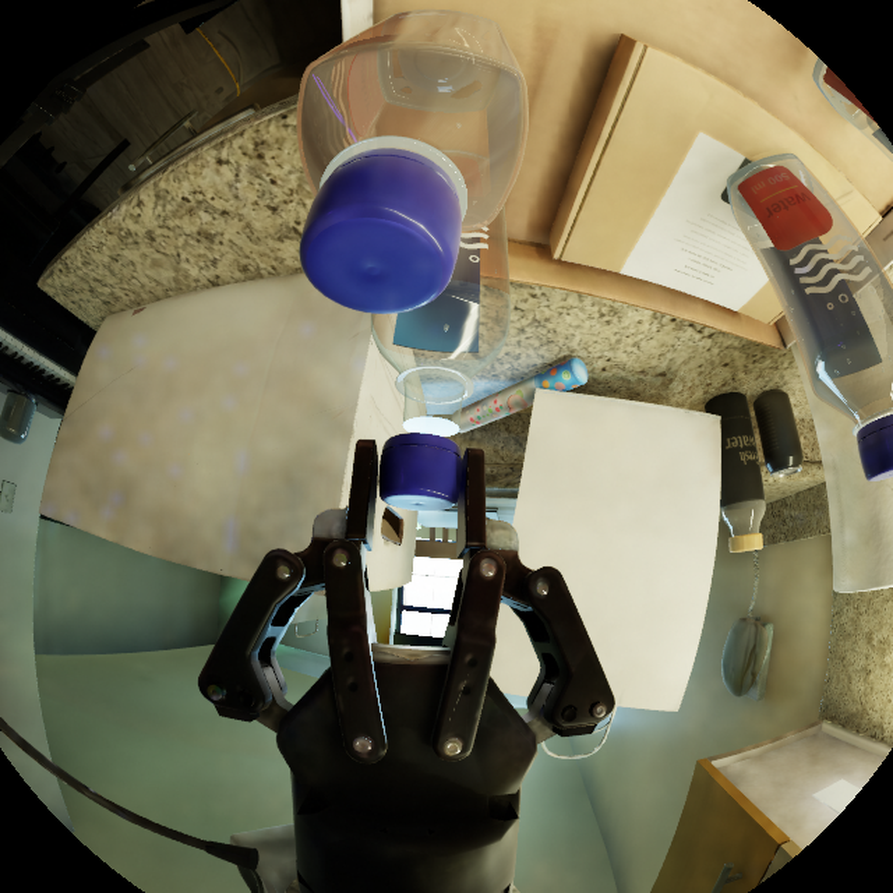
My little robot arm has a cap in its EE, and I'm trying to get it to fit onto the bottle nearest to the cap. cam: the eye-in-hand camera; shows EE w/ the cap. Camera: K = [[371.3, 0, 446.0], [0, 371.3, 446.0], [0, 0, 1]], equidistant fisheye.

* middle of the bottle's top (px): (431, 428)
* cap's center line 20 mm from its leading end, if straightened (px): (418, 498)

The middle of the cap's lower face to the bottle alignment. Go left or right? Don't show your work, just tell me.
right

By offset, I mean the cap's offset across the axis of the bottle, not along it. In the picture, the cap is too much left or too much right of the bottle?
Too much left
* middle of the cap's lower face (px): (422, 447)
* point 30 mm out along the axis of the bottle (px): (425, 501)
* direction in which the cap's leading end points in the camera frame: [0.05, -0.93, 0.37]
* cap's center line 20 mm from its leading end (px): (418, 498)

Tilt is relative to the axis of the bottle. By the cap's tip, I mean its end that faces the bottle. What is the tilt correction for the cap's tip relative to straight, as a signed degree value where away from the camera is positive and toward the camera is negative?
-3.9°
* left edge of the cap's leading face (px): (383, 444)

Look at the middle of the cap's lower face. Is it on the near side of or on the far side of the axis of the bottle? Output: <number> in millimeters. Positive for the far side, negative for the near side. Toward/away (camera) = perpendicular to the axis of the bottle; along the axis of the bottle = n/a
-3.2
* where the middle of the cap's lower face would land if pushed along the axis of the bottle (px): (424, 424)
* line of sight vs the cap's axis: 68.5°
